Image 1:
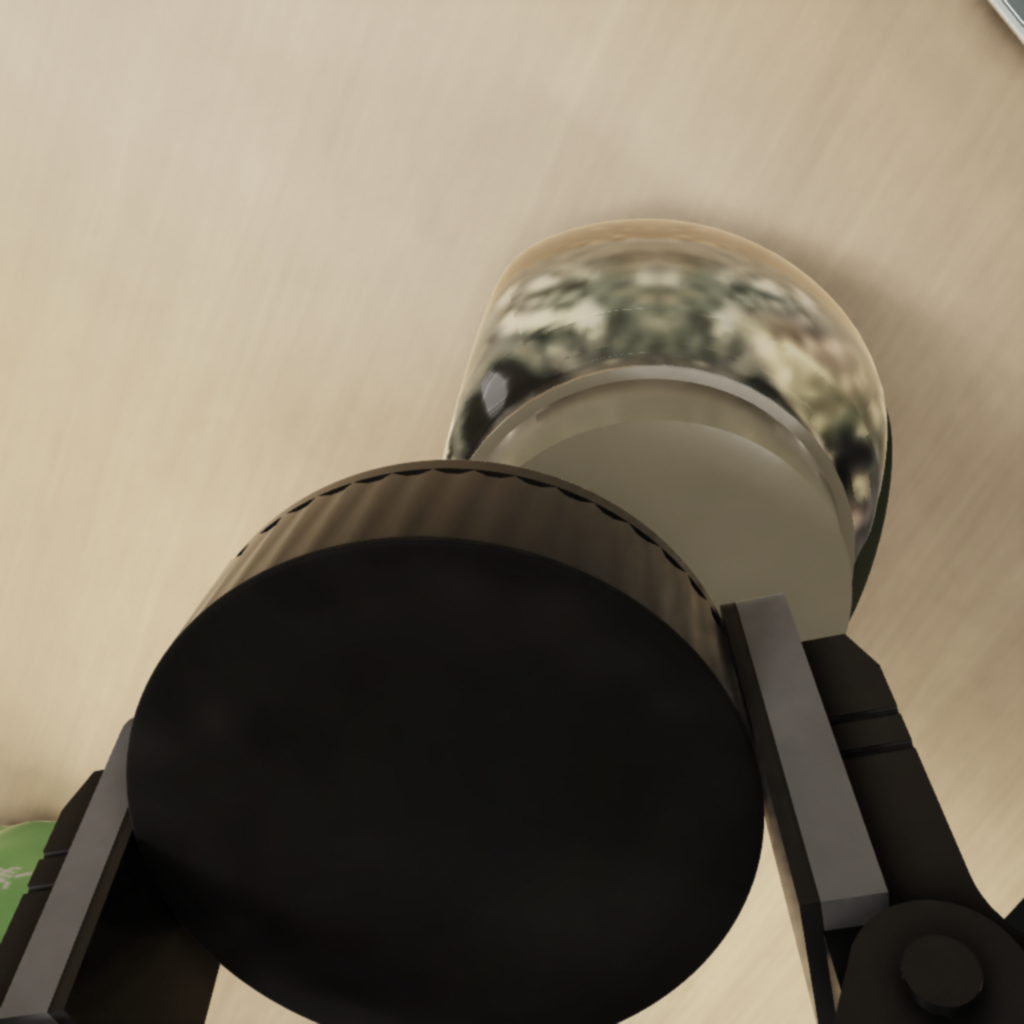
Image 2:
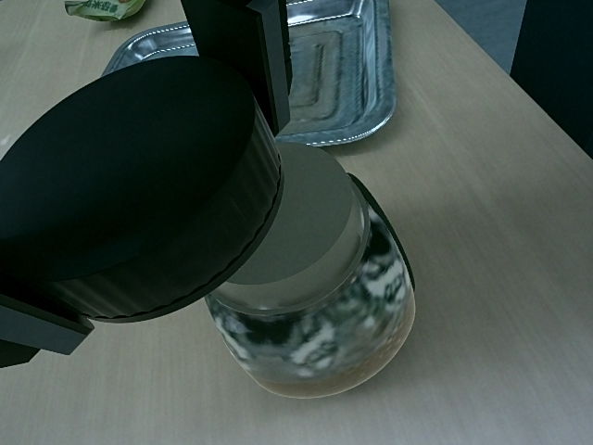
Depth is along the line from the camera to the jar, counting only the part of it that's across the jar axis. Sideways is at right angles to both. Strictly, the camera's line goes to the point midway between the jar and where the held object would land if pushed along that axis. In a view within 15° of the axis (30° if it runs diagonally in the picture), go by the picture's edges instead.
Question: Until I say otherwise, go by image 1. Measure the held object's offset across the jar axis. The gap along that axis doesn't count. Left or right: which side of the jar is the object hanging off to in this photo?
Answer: left
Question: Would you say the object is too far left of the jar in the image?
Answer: Yes
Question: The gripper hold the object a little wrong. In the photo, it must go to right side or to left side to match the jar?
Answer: Right side
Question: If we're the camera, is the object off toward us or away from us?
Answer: away from us
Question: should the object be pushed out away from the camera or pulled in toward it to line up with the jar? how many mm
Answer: pulled in toward the camera, 1 mm
